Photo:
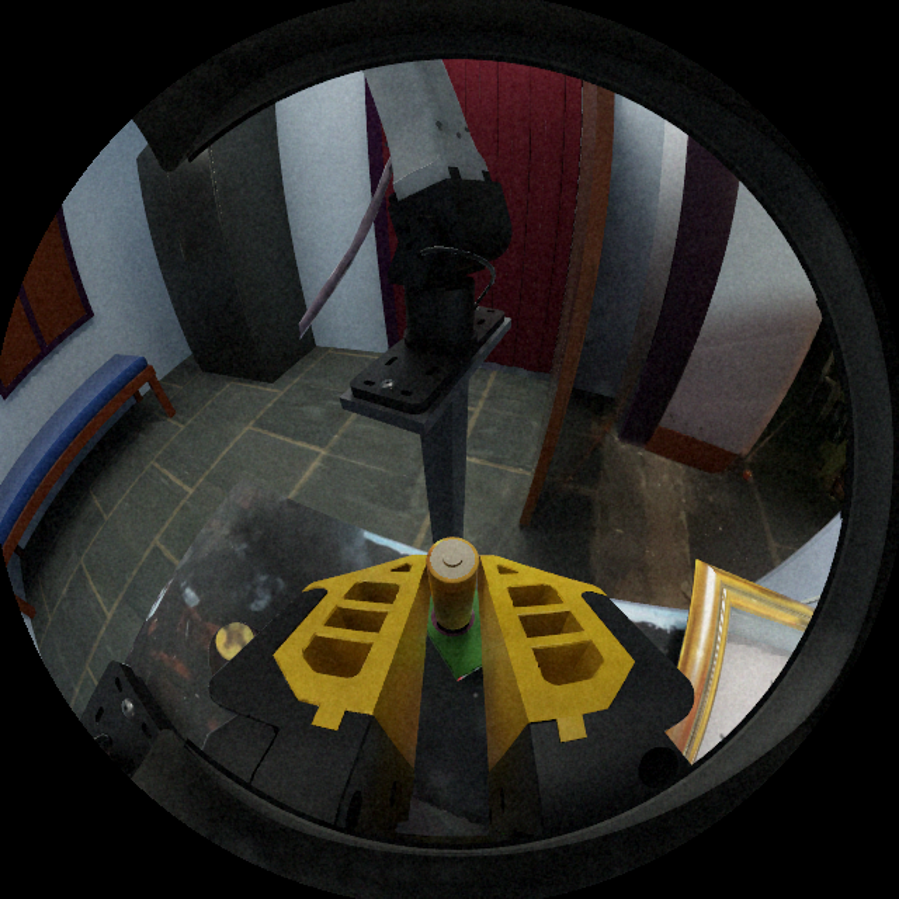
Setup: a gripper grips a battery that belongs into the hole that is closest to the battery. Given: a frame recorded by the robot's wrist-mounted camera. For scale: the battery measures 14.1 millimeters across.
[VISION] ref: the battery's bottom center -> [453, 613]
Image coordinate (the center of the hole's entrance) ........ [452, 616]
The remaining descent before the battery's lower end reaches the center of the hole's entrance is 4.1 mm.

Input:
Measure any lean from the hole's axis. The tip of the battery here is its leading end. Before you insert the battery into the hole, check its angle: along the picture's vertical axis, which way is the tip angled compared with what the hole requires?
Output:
Down
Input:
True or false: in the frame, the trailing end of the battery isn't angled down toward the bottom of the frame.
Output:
True
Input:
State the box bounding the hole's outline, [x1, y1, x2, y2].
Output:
[434, 599, 471, 633]
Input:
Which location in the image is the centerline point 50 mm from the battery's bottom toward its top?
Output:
[452, 556]
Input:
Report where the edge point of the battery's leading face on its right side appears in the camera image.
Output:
[471, 613]
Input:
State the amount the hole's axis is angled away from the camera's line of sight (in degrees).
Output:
13°
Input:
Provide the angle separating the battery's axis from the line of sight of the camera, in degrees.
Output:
17°
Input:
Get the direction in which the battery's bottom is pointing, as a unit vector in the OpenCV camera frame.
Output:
[0.01, 0.73, 0.68]
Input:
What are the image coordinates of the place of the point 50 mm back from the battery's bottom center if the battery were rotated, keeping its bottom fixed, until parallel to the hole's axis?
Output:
[452, 567]
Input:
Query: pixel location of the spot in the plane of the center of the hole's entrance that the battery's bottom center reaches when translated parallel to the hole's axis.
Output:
[453, 615]
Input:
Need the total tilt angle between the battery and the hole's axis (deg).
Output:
4°
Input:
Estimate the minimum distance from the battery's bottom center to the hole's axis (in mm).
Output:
0.3 mm
